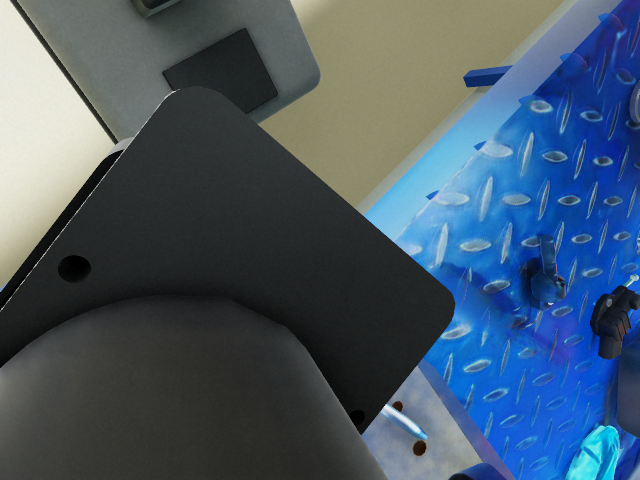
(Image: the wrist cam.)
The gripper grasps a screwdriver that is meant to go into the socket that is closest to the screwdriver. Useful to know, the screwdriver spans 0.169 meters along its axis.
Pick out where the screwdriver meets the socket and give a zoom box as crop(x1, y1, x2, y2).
crop(370, 380, 470, 480)
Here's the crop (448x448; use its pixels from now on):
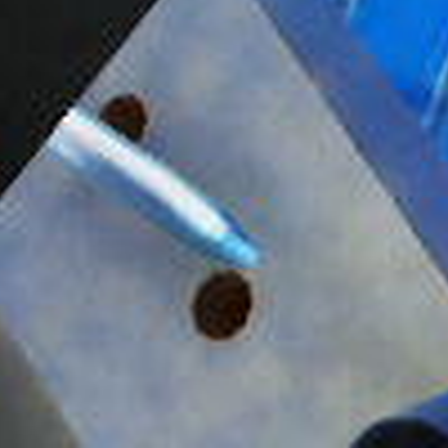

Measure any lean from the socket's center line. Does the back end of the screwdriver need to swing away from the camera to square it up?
No

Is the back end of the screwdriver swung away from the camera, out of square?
Yes

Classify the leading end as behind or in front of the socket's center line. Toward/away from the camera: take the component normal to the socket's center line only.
in front

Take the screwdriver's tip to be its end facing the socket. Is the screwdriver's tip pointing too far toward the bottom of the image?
Yes

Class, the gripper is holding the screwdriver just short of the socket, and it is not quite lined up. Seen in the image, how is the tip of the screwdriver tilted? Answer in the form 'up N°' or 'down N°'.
down 3°

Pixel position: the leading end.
(250, 257)

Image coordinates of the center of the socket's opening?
(222, 306)

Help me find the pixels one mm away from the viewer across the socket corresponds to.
8.5

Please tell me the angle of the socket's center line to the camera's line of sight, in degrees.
33

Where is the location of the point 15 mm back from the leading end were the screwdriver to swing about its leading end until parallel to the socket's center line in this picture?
(172, 212)

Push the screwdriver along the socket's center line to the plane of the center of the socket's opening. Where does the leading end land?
(274, 271)
